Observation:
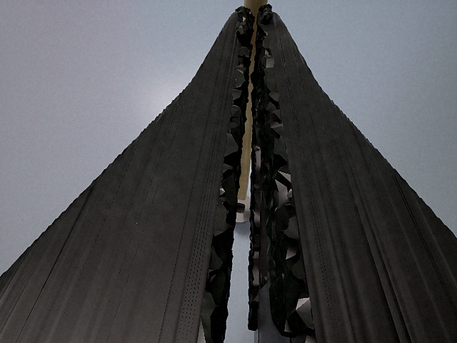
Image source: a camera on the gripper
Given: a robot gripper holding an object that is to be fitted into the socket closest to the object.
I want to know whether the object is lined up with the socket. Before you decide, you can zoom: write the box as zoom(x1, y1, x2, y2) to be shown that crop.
zoom(190, 140, 290, 240)
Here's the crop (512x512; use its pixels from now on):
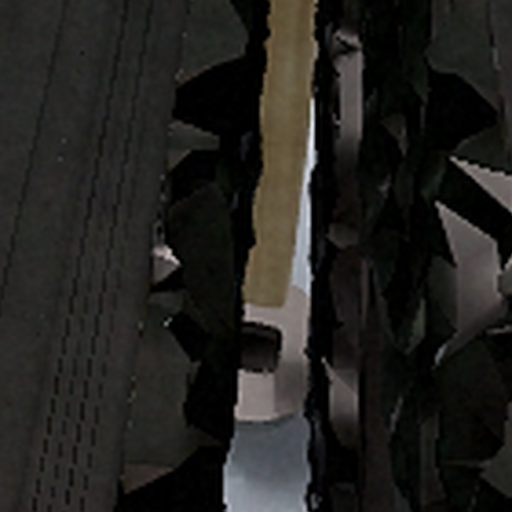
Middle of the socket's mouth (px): [256, 347]
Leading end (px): [265, 284]
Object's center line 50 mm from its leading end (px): [272, 176]
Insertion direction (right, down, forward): [0.01, 0.20, 0.98]
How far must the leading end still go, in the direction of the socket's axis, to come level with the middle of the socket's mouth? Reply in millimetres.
Can't tell exactly when looking along the axis: about 20 to 49 mm. A side view would help.
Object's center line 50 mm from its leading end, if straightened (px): [275, 228]
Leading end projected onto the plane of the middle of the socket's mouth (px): [260, 311]
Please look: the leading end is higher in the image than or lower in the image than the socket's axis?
Higher
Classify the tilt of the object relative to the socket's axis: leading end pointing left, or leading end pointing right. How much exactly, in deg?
0 degrees
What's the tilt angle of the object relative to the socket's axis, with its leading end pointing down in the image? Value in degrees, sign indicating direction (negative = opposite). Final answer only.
7
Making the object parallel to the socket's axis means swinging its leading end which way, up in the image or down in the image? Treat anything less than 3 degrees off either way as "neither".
Up
